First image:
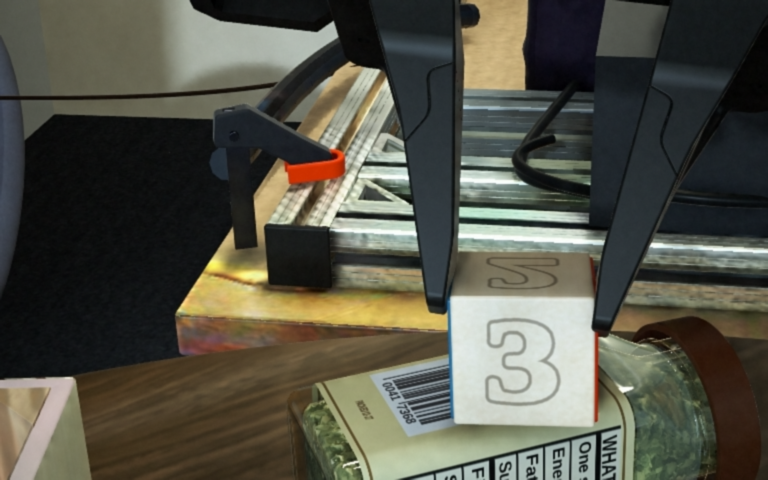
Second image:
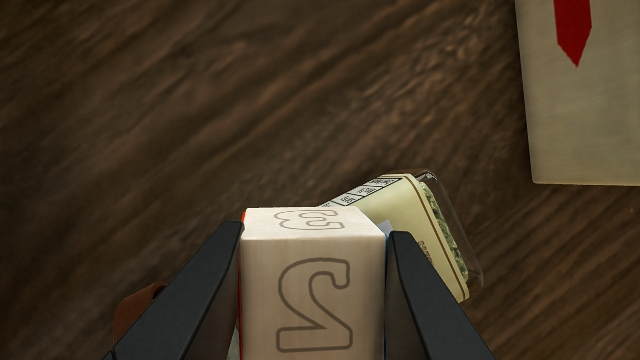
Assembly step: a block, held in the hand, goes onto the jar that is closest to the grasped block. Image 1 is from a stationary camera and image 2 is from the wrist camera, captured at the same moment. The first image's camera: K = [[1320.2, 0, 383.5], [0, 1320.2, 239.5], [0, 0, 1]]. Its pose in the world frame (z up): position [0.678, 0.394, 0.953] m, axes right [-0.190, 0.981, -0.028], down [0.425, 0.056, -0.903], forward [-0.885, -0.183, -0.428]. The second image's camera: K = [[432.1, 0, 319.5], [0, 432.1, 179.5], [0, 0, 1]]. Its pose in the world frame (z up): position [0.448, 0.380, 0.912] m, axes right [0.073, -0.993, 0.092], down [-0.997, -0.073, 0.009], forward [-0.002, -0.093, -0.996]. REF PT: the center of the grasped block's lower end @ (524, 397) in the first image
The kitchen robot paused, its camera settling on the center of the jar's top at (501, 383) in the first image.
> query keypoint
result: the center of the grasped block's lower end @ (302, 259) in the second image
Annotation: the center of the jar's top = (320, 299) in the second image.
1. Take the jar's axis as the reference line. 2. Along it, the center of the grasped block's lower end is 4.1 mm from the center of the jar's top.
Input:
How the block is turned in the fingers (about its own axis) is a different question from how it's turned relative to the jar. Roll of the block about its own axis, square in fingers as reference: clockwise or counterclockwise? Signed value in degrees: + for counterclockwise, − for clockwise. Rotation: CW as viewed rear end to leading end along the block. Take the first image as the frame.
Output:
4
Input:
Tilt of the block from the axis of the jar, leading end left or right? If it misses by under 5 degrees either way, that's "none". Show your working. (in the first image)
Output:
Leading end at (524, 397)
20 mm back along its center line: (524, 314)
If it were straight, that would be at (525, 318)
The difference has a component of 1.1 px left
At about 4.61 px/mm, that's 1.1 / 4.61 = 0.2 mm
Its rear end leans asin(0.2 / 20) = 1° that way, so its leading end points right
Answer: none
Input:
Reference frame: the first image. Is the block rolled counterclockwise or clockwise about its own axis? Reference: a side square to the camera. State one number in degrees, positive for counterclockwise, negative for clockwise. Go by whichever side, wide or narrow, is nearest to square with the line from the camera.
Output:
-1
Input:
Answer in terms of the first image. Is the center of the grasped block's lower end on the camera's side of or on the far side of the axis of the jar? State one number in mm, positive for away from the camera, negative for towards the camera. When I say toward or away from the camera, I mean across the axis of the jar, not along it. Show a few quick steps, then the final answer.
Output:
The first image: leading end at (524, 397), jar at (501, 383)
The second image: leading end at (302, 259), jar at (320, 299)
Let g be the gap along the axis, d the offset away from the first image's camera, and s the offset to the right in the first image
s ≈ 5.1 mm
In the first image it looks -3.0 mm out along the axis: 0.85 g + 0.52 d - 0.01 s = -3.0
In the second image it looks -11.7 mm out along the axis: 0.29 g + 0.92 d - 0.28 s = -11.7
Solving: g = 4.2 mm, d = -12.5 mm
Answer: -12.5
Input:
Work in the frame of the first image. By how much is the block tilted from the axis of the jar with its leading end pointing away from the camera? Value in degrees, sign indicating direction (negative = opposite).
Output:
-7
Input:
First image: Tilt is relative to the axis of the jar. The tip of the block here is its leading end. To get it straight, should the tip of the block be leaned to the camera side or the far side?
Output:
Lean it 7° to the far side.
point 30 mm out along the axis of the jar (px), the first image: (503, 268)
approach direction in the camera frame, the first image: [0.03, 0.90, 0.43]
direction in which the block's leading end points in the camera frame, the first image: [0.03, 0.95, 0.32]
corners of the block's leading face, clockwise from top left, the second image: (243, 207), (360, 205), (358, 308), (245, 313)
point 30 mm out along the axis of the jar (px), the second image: (334, 339)
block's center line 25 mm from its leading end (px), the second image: (310, 295)
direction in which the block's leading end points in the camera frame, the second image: [-0.11, -0.13, 0.99]
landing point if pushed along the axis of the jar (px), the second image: (302, 256)
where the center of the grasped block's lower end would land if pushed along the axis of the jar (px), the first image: (523, 412)
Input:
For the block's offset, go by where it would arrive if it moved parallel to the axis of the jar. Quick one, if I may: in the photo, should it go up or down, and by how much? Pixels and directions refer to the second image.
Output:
Down, 12.4 mm
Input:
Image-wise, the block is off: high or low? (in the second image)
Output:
High
